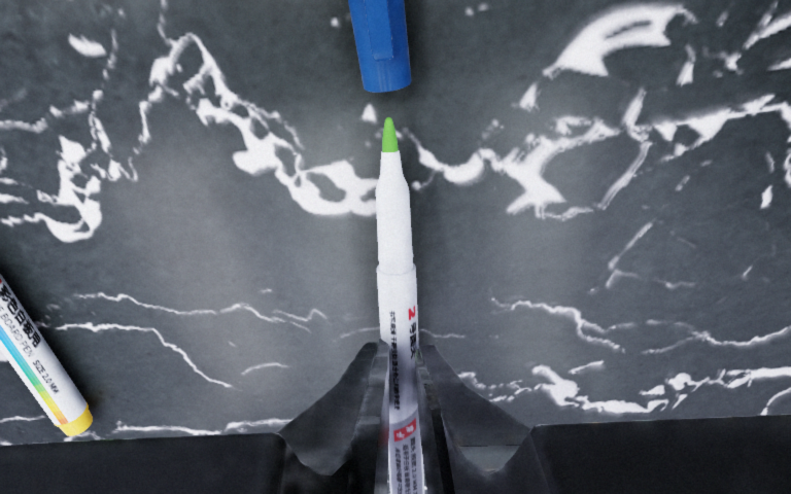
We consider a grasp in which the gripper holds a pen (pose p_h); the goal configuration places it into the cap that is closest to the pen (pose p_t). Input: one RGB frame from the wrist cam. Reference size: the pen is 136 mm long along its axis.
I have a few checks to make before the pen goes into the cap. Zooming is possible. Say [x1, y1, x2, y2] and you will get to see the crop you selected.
[270, 60, 470, 260]
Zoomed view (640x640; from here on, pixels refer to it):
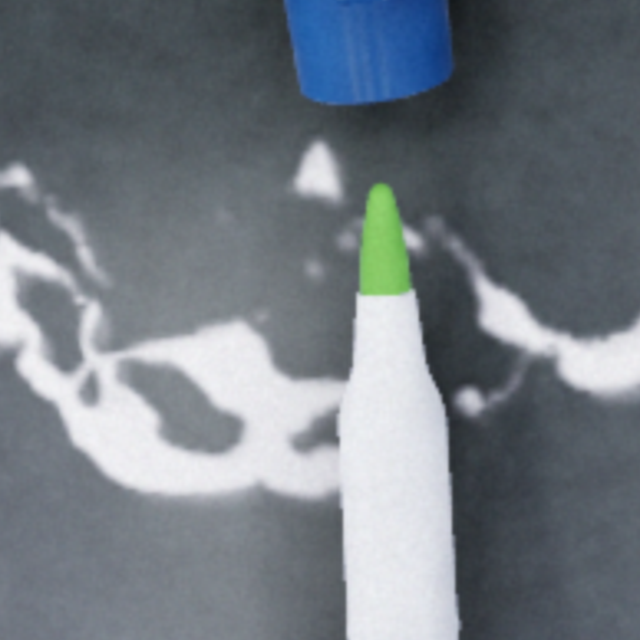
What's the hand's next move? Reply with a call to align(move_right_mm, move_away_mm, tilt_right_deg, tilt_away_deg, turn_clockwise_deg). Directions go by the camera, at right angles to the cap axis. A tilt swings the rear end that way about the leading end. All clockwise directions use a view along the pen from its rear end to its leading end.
align(0.7, 3.5, 5, 10, 0)
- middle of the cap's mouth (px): (376, 80)
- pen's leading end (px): (380, 183)
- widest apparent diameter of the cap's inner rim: 133 px
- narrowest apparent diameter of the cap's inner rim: 37 px
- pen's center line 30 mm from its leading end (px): (400, 578)
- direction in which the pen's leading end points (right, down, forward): [-0.05, -0.92, -0.38]
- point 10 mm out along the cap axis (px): (395, 216)
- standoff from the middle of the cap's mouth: 6.2 mm
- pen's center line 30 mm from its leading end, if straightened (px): (430, 545)
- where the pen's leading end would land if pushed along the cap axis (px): (368, 95)
